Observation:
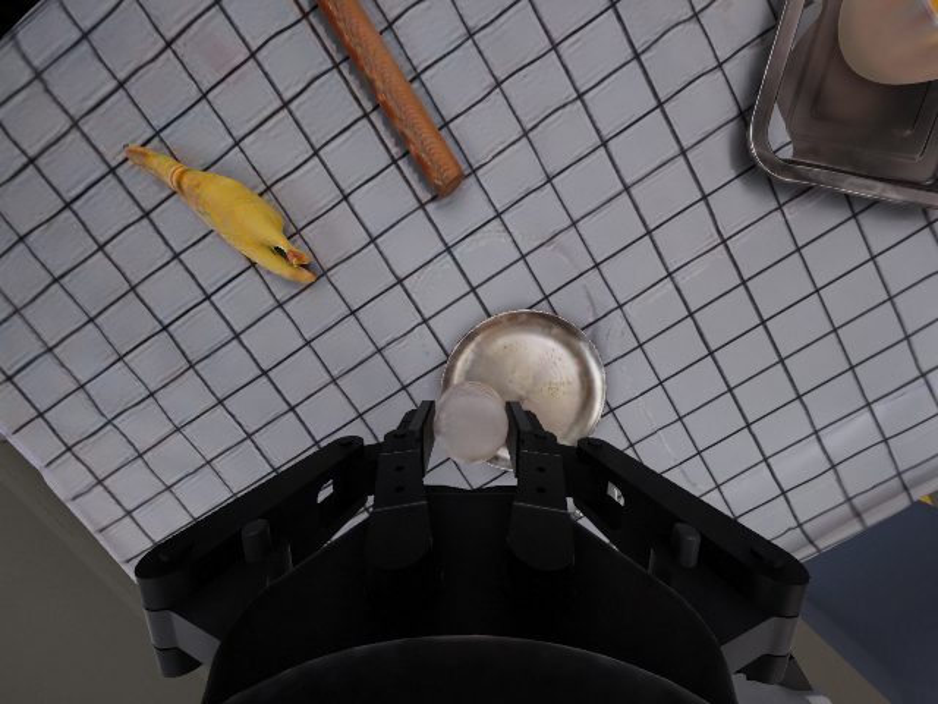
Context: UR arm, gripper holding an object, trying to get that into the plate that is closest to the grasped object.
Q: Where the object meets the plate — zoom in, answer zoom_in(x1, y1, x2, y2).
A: zoom_in(210, 170, 660, 620)
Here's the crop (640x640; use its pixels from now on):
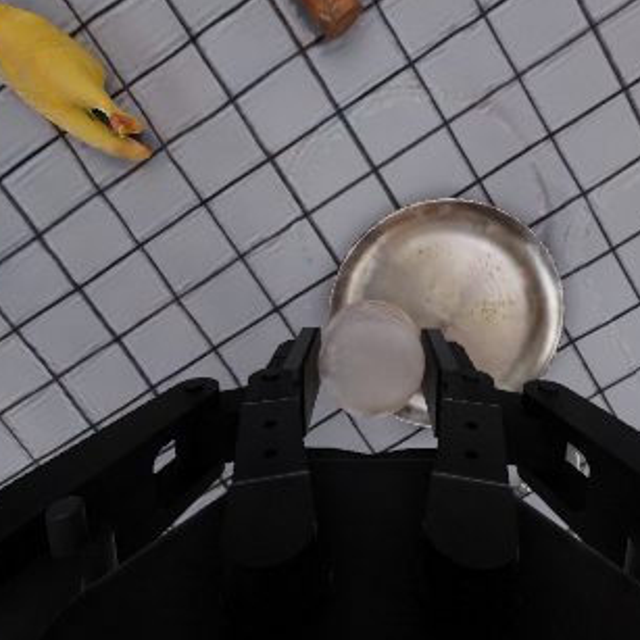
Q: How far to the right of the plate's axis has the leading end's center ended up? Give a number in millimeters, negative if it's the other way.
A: -38.3
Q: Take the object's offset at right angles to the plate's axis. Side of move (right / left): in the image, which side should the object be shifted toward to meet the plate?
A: Right
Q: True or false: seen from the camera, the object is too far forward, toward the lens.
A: True
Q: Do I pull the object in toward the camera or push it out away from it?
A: Push it out away from the camera, 25.8 mm.
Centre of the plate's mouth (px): [447, 318]
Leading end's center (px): [371, 347]
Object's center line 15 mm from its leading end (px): [371, 364]
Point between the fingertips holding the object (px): [370, 358]
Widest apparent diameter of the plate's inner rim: 231 px
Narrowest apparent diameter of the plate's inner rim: 219 px
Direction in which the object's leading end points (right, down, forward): [0.01, -0.19, 0.98]
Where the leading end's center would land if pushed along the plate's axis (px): [371, 298]
